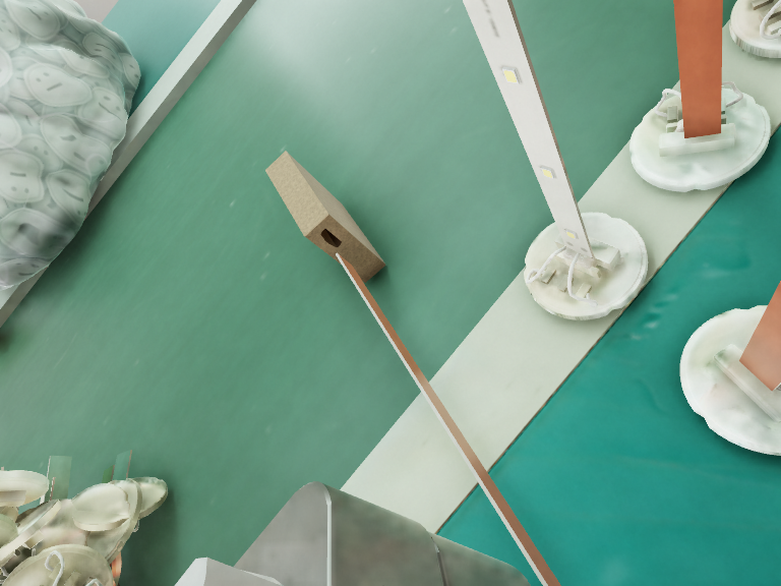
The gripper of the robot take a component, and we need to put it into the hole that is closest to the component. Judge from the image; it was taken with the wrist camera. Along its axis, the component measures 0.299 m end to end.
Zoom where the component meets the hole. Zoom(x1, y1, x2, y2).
zoom(290, 160, 440, 310)
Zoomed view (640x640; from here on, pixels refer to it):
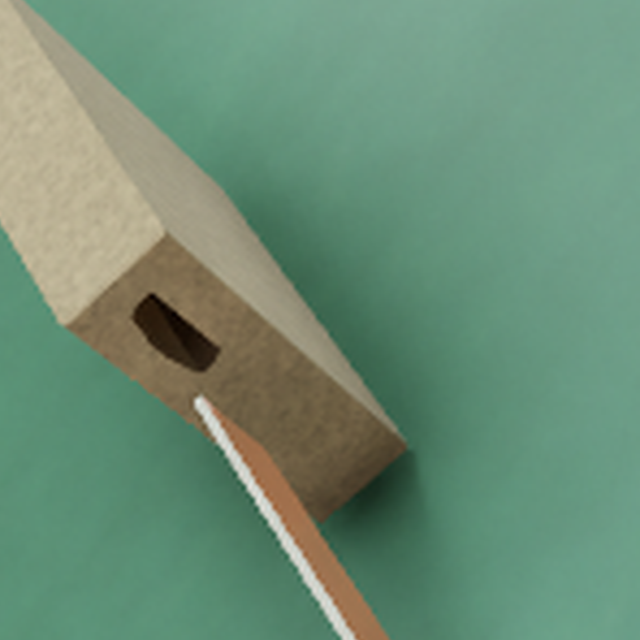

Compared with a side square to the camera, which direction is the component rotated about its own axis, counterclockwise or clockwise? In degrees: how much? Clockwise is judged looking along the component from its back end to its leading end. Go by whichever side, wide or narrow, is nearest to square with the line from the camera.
15° counterclockwise

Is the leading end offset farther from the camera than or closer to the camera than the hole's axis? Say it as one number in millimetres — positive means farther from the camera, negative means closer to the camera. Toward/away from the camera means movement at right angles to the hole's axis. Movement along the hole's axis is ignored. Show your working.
Leading end at (229, 425), hole at (173, 337)
Gap along the axis ≈ 17.1 mm
Pushed straight in, it lands at (160, 317)
Its miss has a component of 23.6 px closer to the camera
Scale that way ≈ 7.54 px/mm
Offset = 23.6 / 7.54 = 3.1 mm
Answer: -3.1

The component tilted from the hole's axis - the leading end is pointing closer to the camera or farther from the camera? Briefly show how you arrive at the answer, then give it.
If it were straight, the component would be seen about 46° from end-on
It's seen about 42° from end-on
Its back end leans 46 - 42 = 4° closer to the camera, so its leading end points farther from the camera
Answer: farther
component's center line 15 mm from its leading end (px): (288, 523)
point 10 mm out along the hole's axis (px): (213, 398)
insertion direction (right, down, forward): [-0.46, -0.65, 0.60]
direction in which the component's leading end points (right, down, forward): [-0.41, -0.62, 0.67]
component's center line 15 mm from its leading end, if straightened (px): (296, 529)
